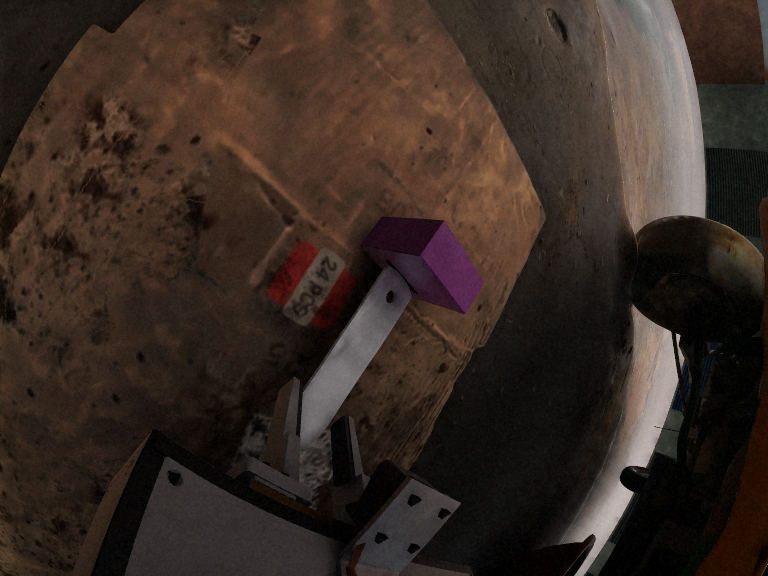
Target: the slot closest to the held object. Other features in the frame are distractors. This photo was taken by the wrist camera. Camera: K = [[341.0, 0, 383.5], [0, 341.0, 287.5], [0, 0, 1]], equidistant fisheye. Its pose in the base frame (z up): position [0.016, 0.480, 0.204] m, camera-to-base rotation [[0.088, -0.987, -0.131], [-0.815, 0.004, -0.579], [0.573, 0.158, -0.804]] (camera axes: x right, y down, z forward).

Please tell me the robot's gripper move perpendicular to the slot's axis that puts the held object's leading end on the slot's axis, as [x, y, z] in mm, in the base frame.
[-0.7, -0.9, -2.1]
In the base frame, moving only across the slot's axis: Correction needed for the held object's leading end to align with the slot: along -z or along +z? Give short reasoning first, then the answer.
Move right ≈ -0.3 mm, along [-0.49, -0.65, 0.58]
Move farther from the camera ≈ 2.4 mm, along [-0.35, -0.47, -0.81]
z: -0.3 × 0.58 + 2.4 × -0.81 = -2.1 mm
So: -z
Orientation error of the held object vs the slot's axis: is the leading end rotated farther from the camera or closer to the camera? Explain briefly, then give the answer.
If it were straight, the held object would be seen about 73° from end-on
It's seen about 67° from end-on
Its tail end leans 73 - 67 = 6° closer to the camera, so its leading end points farther from the camera
So: Farther
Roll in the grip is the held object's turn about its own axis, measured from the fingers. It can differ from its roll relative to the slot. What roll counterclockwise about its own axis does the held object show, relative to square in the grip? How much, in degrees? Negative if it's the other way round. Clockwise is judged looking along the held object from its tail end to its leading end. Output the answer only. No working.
-19
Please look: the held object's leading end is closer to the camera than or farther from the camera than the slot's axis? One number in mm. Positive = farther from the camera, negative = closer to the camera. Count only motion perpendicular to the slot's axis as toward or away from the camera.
-2.4
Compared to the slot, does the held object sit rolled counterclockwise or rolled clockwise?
Clockwise
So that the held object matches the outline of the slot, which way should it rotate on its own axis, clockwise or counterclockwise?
Counterclockwise
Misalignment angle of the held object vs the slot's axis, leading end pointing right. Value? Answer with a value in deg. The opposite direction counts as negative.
-1
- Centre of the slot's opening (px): (402, 277)
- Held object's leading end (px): (402, 278)
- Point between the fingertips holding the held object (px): (317, 406)
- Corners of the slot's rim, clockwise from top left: (384, 259), (389, 260), (419, 294), (414, 292)
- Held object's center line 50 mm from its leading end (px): (358, 344)
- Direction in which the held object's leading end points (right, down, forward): [0.53, -0.78, 0.33]
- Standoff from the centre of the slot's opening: 1.0 mm
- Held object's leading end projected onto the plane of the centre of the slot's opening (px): (403, 277)
